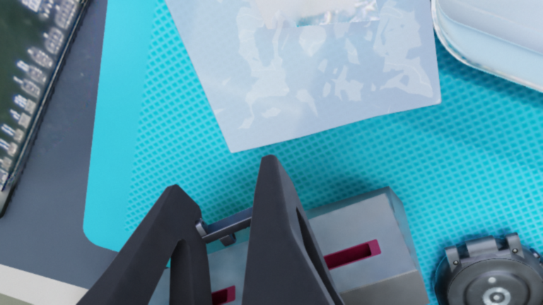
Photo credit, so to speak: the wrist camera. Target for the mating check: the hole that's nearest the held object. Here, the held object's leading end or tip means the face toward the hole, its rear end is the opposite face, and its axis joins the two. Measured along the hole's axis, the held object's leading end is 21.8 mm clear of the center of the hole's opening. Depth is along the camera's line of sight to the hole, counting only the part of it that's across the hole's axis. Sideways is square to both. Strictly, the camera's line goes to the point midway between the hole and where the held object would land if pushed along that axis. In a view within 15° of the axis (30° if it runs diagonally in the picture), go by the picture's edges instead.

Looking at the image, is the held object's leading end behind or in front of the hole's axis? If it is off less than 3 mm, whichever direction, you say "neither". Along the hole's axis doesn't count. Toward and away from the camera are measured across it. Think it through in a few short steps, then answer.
Leading end at (255, 232), hole at (328, 262)
Gap along the axis ≈ 21.8 mm
Pushed straight in, it lands at (283, 273)
Its miss has a component of 15.9 px away from the viewer
Scale that way ≈ 2.5 px/mm
Offset = 15.9 / 2.5 = 6.4 mm
=> Behind

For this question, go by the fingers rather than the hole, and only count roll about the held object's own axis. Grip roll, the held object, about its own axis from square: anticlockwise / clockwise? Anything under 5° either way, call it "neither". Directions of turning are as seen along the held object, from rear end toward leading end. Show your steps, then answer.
Across its leading end, its midline runs from (226, 244) to (284, 220)
Square in the fingers, that would run from (227, 241) to (285, 224)
So it's rolled about 7° anticlockwise
=> Anticlockwise

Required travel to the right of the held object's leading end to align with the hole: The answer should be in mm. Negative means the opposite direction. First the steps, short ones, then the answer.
Leading end at (255, 232), hole at (328, 262)
Gap along the axis ≈ 21.8 mm
Pushed straight in, it lands at (283, 273)
Its miss has a component of 43.7 px to the left
Scale that way ≈ 3.12 px/mm
Offset = 43.7 / 3.12 = 14.0 mm
=> 14.0

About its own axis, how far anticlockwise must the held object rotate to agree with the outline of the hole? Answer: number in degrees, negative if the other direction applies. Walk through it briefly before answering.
Across its leading end, its midline runs from (226, 244) to (284, 220)
Matched to the hole, that would run from (226, 243) to (284, 222)
So it's rolled about 3° anticlockwise
=> -3
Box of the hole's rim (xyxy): [287, 242, 372, 281]
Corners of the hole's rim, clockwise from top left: (287, 269), (368, 242), (372, 255), (289, 281)
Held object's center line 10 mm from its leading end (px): (240, 211)
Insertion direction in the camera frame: [0.40, 0.71, 0.58]
